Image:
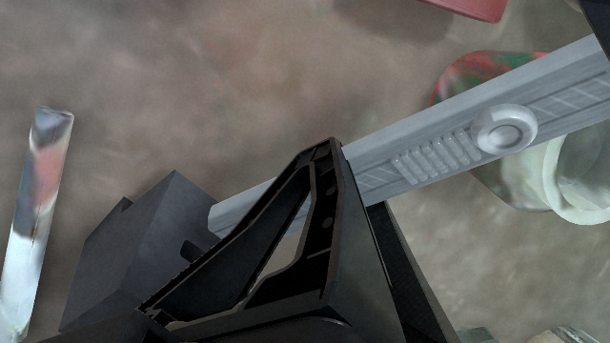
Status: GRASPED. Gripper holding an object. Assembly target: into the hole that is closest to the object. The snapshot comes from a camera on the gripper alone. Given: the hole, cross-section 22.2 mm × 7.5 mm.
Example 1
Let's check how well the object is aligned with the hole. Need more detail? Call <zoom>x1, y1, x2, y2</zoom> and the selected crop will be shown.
<zoom>150, 0, 480, 330</zoom>
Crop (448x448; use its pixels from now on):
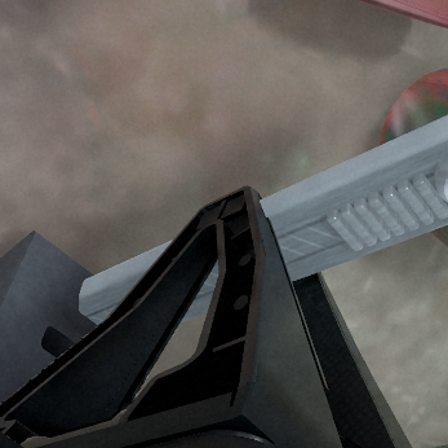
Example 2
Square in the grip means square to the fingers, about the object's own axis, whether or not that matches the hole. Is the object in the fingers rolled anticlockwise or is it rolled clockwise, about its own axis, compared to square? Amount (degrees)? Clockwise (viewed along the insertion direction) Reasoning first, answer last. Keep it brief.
Across its leading end, its midline runs from (76, 300) to (116, 329)
Square in the fingers, that would run from (77, 298) to (116, 331)
So it's rolled about 5° anticlockwise
=> anticlockwise, 5°
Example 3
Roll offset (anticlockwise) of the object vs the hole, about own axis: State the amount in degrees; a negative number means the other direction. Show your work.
Across its leading end, its midline runs from (76, 300) to (116, 329)
Matched to the hole, that would run from (77, 298) to (116, 331)
So it's rolled about 5° anticlockwise
=> +5
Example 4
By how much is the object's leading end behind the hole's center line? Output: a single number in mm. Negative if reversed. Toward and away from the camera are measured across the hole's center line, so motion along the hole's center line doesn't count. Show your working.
Leading end at (97, 315), hole at (77, 358)
Gap along the axis ≈ 9.2 mm
Pushed straight in, it lands at (75, 330)
Its miss has a component of 13.0 px away from the viewer
Scale that way ≈ 2.77 px/mm
Offset = 13.0 / 2.77 = 4.7 mm
=> +4.7
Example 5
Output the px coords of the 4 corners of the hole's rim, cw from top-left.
(48, 323), (113, 369), (107, 391), (39, 346)
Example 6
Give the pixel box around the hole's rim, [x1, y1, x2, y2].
[39, 323, 113, 391]
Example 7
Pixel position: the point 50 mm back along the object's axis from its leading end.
(254, 252)
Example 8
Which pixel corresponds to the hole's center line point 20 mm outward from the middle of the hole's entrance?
(128, 325)
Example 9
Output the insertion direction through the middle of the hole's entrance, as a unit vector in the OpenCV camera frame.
[-0.71, 0.48, 0.51]
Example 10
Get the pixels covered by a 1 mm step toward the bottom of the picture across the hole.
3.9
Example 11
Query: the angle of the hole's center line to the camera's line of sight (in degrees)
45°
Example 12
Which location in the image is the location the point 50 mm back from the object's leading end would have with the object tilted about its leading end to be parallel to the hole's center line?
(239, 219)
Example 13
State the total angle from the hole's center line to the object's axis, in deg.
9°
